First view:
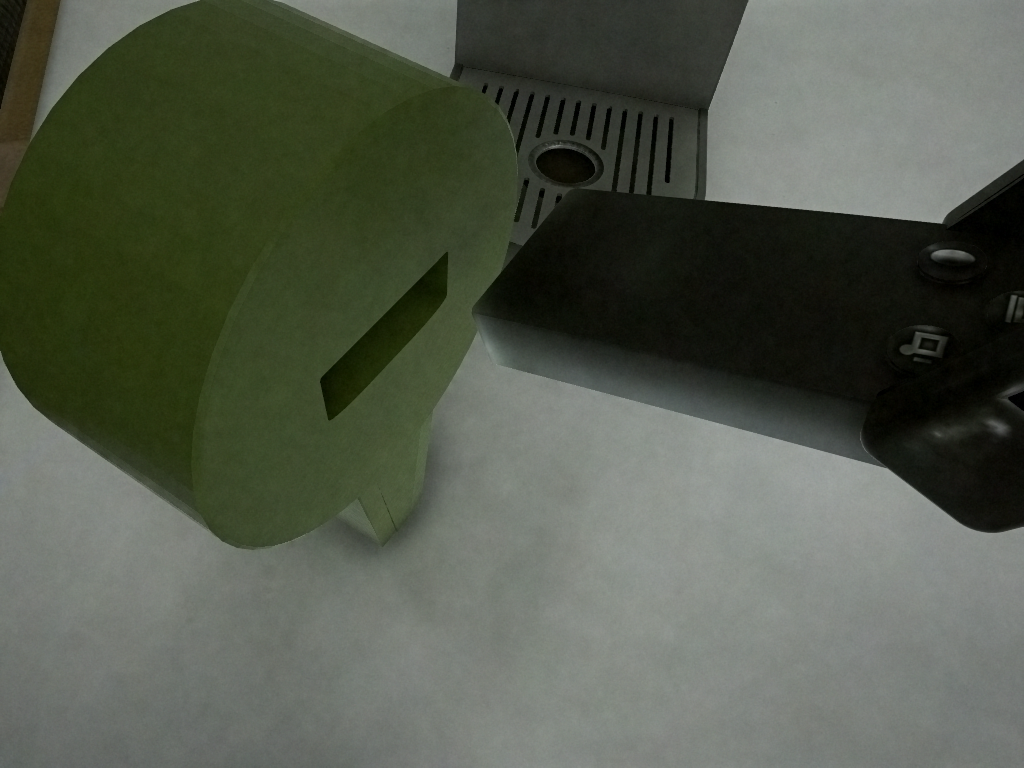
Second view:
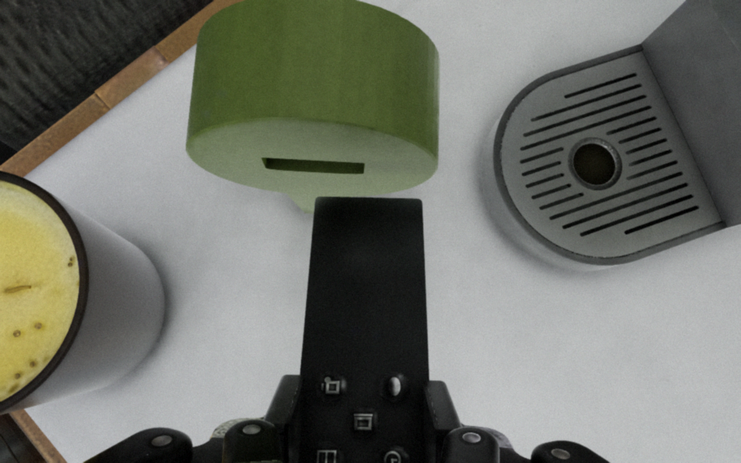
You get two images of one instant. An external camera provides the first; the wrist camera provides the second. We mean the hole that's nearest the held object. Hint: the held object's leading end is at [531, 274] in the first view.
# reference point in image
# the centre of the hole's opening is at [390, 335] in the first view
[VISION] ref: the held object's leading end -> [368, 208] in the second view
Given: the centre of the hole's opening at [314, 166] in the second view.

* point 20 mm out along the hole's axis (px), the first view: [475, 383]
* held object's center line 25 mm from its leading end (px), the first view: [648, 296]
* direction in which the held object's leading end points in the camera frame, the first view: [-0.82, -0.23, 0.52]
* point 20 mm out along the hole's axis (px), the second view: [311, 216]
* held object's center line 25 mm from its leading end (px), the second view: [367, 267]
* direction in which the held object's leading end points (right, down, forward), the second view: [0.02, -0.85, 0.53]
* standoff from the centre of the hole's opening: 18.2 mm
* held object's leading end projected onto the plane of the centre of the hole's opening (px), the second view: [370, 161]
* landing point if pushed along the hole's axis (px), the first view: [454, 235]
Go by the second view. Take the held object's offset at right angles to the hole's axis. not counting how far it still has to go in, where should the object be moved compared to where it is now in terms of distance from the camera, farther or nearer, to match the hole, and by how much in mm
farther, 10.7 mm
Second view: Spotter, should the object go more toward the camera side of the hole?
No
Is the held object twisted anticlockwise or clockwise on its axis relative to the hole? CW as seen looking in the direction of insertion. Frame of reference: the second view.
anticlockwise
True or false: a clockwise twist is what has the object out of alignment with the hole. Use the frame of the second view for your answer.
False
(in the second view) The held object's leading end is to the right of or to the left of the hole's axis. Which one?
right
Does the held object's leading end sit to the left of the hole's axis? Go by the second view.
no
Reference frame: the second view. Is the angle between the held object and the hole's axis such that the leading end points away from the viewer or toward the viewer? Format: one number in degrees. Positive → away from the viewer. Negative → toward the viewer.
21
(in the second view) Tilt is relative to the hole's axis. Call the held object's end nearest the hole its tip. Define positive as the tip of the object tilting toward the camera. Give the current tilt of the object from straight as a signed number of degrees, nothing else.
-21
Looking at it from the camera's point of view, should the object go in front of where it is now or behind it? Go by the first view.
front
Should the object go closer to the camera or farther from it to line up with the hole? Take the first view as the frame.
Closer
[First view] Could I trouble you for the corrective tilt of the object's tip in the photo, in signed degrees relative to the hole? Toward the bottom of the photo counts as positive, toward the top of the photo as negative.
-13°
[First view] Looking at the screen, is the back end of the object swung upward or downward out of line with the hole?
upward
